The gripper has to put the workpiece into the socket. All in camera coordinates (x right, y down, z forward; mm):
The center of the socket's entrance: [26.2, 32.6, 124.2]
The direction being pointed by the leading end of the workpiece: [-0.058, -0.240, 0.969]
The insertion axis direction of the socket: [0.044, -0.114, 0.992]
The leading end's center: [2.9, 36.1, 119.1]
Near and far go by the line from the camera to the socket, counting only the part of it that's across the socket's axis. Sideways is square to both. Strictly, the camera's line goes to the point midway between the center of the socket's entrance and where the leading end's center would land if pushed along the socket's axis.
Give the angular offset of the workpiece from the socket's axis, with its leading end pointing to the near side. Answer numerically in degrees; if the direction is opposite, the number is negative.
8
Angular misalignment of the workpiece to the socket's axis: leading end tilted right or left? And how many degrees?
left, 4°
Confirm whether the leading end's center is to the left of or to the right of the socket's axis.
left
